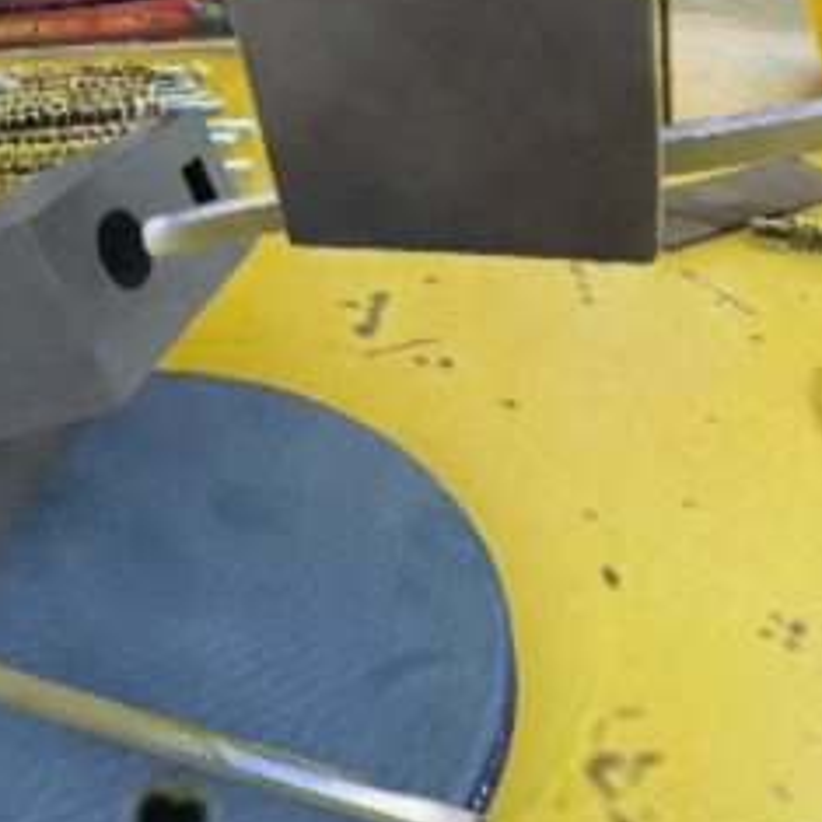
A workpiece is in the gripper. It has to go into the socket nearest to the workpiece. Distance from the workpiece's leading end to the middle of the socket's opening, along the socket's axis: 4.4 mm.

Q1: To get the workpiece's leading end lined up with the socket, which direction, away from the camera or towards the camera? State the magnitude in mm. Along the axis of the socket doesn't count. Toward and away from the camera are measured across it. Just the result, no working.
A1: away, 2.8 mm
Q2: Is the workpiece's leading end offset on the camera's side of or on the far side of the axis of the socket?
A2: camera's side
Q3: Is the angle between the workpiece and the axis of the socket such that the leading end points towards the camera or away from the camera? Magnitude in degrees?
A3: away, 5°
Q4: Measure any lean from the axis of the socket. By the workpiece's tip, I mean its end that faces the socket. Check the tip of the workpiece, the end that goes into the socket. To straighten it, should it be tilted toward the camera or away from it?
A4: Toward the camera
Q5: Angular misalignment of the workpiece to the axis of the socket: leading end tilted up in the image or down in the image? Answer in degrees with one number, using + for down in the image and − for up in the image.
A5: -6
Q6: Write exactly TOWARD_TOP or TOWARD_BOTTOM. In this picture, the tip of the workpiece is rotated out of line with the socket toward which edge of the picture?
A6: TOWARD_TOP
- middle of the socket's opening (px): (125, 249)
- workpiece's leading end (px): (149, 239)
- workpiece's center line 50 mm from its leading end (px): (798, 129)
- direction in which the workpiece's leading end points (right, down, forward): [-0.88, 0.10, 0.46]
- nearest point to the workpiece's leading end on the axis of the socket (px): (166, 234)
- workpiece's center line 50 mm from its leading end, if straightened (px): (772, 45)
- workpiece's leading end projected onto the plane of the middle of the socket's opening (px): (108, 254)
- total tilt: 8°
